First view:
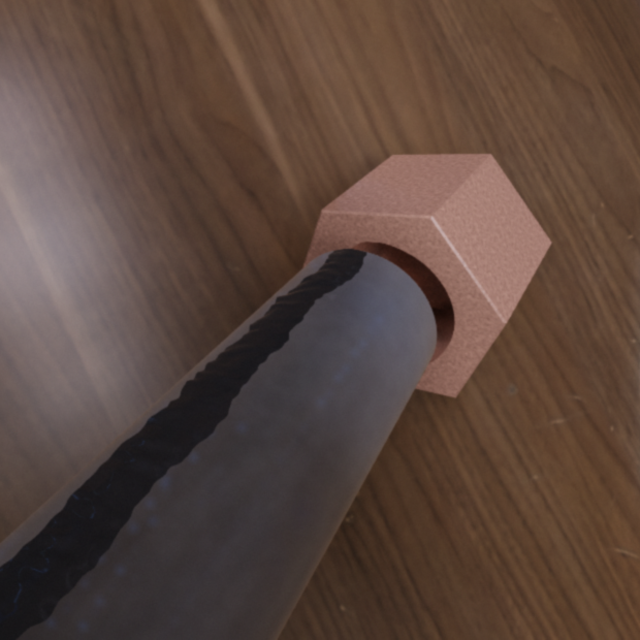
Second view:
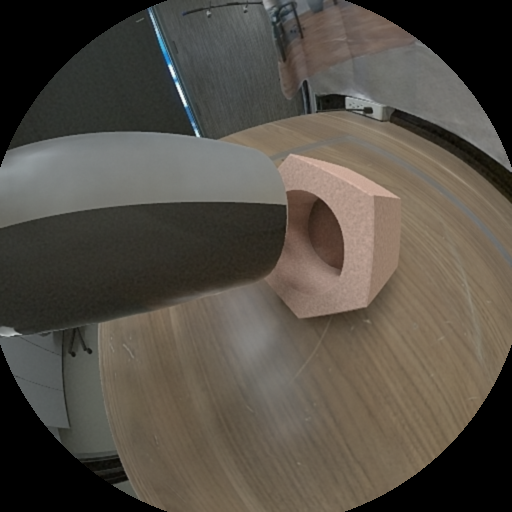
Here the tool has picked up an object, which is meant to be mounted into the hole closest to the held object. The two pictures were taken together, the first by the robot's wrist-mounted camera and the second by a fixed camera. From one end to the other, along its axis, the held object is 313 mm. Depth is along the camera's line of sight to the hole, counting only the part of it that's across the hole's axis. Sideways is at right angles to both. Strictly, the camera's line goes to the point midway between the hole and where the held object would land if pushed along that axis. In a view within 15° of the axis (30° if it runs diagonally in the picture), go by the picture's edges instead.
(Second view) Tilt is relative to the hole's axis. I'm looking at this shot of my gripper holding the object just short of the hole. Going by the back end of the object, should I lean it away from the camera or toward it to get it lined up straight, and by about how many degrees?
Away from the camera, 4.4°
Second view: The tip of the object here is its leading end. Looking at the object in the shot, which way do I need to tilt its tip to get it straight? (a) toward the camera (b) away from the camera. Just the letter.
a
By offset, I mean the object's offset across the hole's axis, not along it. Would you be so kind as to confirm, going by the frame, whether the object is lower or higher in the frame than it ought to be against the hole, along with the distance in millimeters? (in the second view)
Higher, 15.2 mm
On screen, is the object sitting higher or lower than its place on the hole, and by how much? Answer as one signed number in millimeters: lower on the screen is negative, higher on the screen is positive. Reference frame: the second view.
+15.2 mm
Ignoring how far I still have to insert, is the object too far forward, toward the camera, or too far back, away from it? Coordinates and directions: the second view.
It's too far forward.
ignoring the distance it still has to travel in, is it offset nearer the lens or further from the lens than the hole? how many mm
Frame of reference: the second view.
nearer the lens, 2.8 mm
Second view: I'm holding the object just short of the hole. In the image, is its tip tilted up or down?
Down
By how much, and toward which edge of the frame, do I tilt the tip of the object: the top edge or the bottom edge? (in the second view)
5.2° toward the top edge
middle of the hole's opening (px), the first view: [388, 306]
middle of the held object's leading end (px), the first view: [363, 319]
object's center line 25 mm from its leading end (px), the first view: [325, 367]
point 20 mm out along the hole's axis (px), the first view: [360, 338]
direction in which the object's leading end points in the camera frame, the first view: [0.46, -0.39, 0.80]
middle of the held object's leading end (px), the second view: [239, 215]
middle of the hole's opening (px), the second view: [297, 243]
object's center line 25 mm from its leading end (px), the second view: [165, 219]
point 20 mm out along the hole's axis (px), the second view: [261, 254]
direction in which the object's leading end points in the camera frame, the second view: [0.77, -0.14, 0.62]
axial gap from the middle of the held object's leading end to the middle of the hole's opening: 27.8 mm
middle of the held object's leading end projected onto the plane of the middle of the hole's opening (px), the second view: [294, 209]
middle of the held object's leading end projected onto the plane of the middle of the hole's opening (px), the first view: [403, 274]
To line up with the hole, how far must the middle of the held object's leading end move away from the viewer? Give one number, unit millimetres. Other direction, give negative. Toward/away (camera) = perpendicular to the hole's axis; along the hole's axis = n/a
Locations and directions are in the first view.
15.1
